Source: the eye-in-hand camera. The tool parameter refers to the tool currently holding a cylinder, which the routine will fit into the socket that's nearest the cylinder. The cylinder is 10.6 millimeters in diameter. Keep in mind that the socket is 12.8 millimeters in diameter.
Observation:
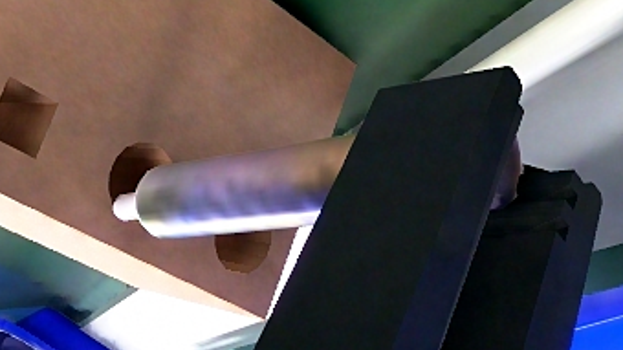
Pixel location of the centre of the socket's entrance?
[142, 182]
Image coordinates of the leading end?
[119, 208]
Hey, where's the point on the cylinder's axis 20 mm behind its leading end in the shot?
[210, 196]
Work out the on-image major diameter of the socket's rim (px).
81
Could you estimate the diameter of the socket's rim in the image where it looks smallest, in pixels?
66
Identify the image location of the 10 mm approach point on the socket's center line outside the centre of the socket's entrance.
[180, 187]
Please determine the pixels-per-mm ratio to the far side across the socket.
5.2
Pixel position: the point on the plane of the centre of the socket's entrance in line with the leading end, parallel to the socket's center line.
[111, 206]
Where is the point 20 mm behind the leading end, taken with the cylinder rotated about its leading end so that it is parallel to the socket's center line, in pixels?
[200, 220]
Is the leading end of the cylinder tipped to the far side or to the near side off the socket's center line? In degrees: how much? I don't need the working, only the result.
4.3° to the near side
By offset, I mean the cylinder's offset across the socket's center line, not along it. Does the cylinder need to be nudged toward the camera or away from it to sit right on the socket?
Away from it
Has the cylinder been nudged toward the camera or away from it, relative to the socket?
Toward it
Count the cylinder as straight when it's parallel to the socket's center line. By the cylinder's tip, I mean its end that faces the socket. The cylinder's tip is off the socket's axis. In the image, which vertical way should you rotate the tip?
Up
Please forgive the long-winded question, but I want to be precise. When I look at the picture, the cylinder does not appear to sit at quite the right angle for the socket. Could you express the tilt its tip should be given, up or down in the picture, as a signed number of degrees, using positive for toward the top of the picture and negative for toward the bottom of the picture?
+10.1°
